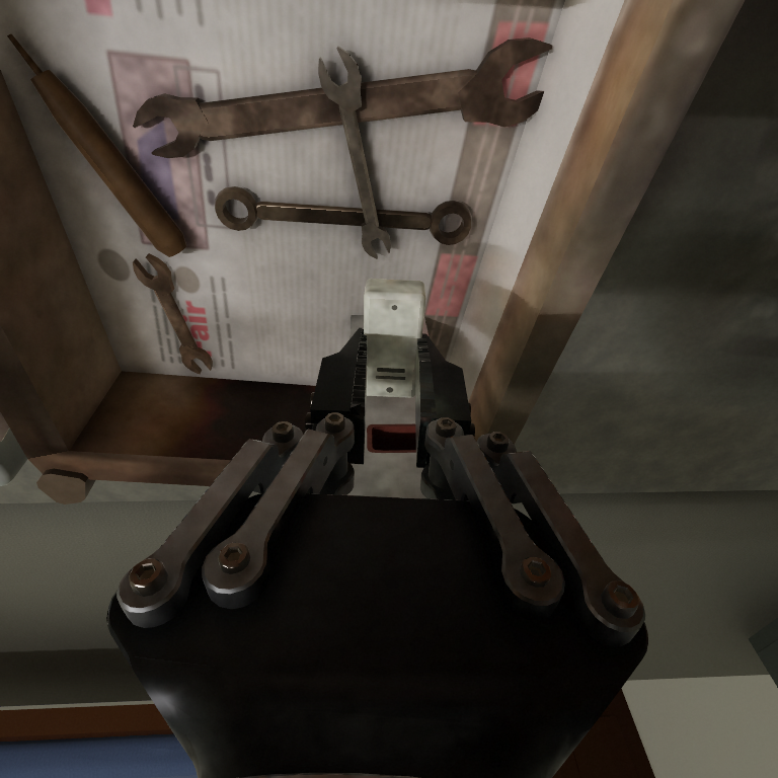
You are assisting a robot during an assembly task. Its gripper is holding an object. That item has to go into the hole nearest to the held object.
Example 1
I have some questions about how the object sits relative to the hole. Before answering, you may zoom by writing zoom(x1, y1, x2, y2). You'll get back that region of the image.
zoom(270, 230, 530, 490)
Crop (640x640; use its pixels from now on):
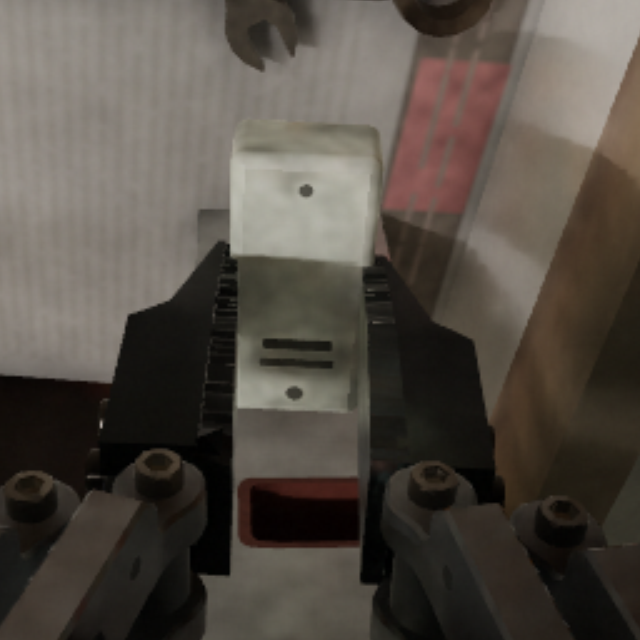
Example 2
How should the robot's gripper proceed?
Turn the object 4 deg counterclockwise, as seen from its tail end. Move the object 5.0 mm right and 5.9 mm closer to the camera. Then guide it straight in.
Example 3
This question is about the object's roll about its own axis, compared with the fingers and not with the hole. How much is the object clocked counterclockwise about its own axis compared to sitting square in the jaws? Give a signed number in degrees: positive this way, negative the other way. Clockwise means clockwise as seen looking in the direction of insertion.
1
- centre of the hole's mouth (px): [314, 511]
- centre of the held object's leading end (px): [293, 390]
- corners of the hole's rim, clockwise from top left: [249, 483], [374, 482], [382, 540], [251, 542]
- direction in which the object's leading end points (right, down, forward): [-0.04, 0.77, 0.64]
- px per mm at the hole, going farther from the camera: 4.0
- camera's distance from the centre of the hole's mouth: 20.3 cm
